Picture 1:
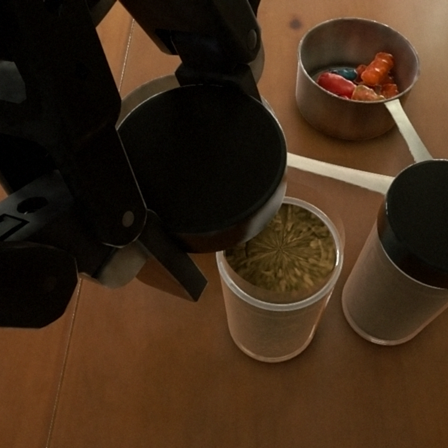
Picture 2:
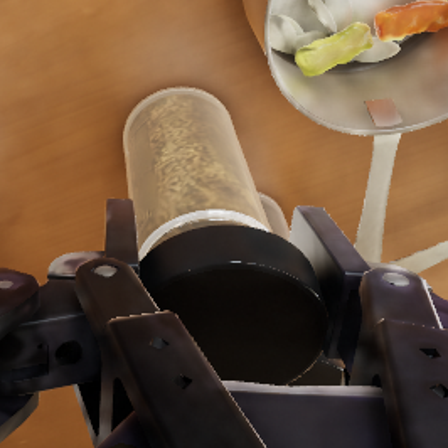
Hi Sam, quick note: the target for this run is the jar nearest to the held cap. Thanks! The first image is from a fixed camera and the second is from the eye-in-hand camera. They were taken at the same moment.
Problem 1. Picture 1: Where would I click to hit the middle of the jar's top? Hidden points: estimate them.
(280, 247)

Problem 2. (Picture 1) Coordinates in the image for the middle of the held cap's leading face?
(205, 178)

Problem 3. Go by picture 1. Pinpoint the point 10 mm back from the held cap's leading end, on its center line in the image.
(199, 157)

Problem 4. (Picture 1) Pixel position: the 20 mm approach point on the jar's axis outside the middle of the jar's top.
(284, 217)

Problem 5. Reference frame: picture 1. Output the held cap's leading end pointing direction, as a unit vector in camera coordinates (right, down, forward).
[-0.03, 0.41, 0.91]

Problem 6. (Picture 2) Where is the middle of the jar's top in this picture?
(207, 270)

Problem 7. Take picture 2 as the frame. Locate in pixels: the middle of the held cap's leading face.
(220, 297)

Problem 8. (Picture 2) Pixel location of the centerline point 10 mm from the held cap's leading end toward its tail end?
(225, 329)

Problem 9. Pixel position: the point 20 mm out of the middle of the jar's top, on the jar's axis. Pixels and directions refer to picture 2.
(219, 322)

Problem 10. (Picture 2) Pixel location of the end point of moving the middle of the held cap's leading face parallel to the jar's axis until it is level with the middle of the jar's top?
(200, 212)

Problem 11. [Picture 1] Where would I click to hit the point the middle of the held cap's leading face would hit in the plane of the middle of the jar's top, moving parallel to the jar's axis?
(214, 234)

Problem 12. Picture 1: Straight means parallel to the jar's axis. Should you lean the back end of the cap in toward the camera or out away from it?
away

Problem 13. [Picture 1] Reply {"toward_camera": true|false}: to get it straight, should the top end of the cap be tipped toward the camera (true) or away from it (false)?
{"toward_camera": false}

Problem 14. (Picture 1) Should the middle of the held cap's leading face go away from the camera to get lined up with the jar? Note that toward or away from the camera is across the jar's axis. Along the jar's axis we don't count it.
No
